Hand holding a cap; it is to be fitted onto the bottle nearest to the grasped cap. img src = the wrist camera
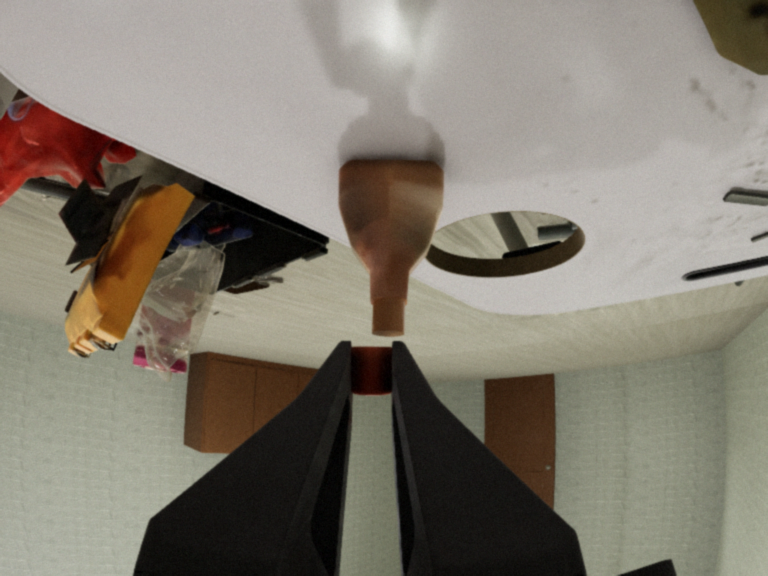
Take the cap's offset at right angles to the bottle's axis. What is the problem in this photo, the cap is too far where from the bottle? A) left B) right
A
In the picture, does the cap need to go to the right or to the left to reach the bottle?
It needs to go to the right.
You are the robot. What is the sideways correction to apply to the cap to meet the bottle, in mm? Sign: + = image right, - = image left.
+4.5 mm
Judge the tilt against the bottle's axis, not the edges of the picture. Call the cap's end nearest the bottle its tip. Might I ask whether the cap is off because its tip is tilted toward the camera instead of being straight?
Yes
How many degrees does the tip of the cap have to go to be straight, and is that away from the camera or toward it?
8°, away from the camera
